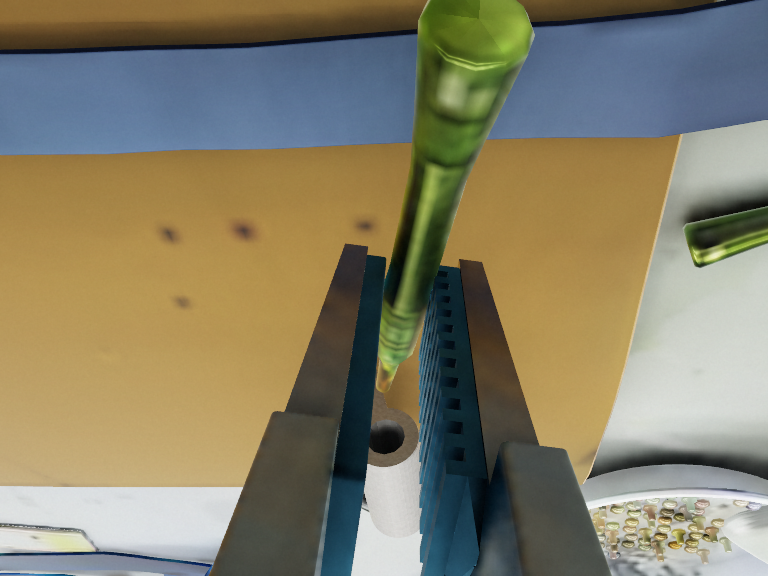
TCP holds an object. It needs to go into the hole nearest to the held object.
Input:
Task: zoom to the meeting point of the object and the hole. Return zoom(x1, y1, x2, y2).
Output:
zoom(220, 220, 470, 470)
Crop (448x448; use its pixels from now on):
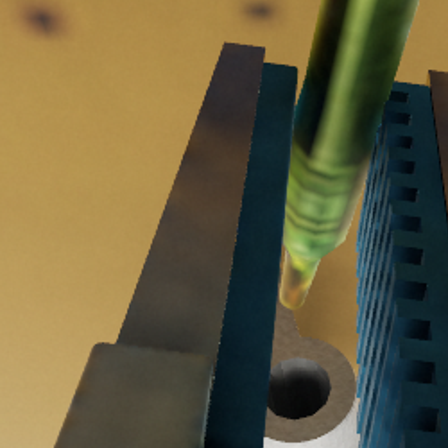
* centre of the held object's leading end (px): (292, 296)
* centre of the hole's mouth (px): (296, 388)
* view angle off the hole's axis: 31 degrees
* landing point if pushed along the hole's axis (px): (303, 359)
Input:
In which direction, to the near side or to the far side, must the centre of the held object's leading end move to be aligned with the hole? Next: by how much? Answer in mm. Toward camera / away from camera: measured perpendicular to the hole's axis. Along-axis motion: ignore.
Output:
near side, 4.0 mm
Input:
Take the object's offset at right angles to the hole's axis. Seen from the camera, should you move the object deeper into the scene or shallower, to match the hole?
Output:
Shallower
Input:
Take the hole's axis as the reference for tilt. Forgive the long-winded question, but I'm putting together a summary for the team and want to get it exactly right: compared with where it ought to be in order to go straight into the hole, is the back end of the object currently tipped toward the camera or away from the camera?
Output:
Toward
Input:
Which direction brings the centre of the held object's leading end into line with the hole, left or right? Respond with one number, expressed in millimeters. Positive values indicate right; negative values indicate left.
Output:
-1.6
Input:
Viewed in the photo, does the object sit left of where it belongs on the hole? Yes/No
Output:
No
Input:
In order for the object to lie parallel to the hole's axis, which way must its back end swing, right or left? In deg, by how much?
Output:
left, 8 degrees
